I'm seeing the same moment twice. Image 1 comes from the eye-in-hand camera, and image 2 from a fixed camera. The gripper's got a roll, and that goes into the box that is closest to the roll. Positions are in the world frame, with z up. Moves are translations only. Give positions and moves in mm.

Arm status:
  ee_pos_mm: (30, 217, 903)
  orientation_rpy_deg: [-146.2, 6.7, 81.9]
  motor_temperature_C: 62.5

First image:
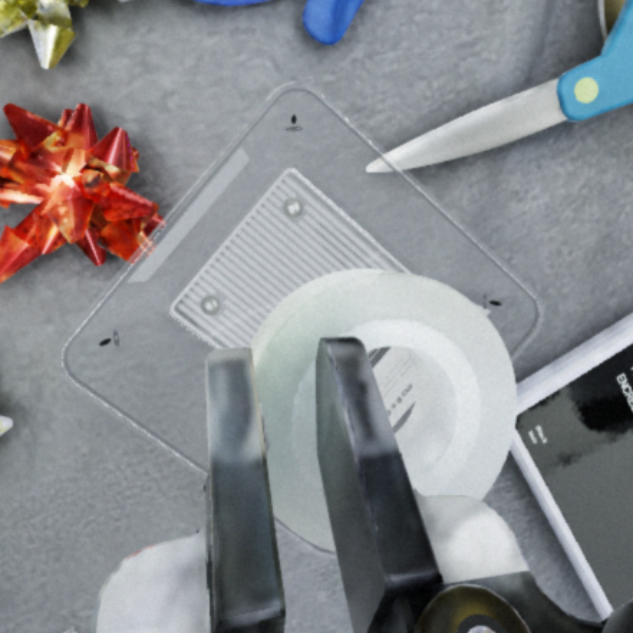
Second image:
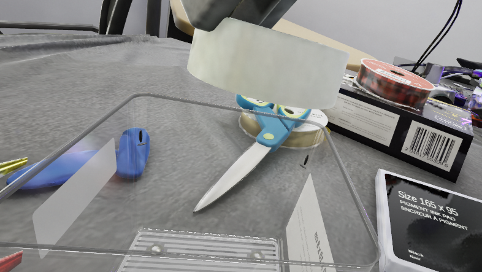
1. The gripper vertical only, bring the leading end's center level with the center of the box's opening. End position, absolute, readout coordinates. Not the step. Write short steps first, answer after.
Now at (30, 217, 903)
Move by (0, 0, -29)
x: 30 + 0 = 30
y: 217 + 0 = 217
z: 903 - 29 = 874
Answer: (30, 217, 874)

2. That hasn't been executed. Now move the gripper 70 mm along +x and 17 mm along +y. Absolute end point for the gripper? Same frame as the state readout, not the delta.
(100, 234, 903)
